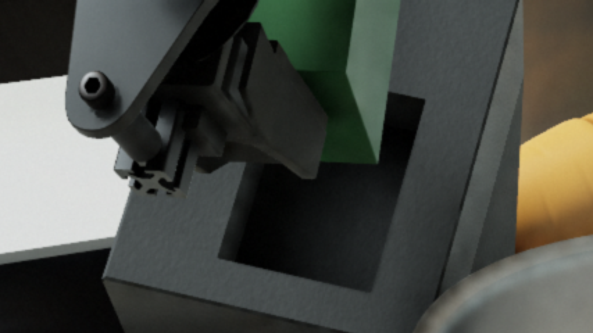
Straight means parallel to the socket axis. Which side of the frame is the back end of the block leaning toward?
Left
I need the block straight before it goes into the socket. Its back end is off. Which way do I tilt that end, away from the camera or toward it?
Toward the camera.
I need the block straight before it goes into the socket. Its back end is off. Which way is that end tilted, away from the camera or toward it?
Away from the camera.
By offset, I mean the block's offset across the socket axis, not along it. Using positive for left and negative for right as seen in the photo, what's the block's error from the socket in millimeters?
-4 mm
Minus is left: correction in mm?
-4 mm
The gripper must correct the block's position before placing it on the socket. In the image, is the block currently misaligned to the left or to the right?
To the right
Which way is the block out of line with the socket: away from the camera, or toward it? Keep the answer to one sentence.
It is out of line away from the camera.
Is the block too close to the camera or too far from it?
Too far
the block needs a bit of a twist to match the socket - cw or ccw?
cw
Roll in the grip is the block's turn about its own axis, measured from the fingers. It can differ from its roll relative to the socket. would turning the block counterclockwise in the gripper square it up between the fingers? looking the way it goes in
no
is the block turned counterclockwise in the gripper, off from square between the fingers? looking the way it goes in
yes
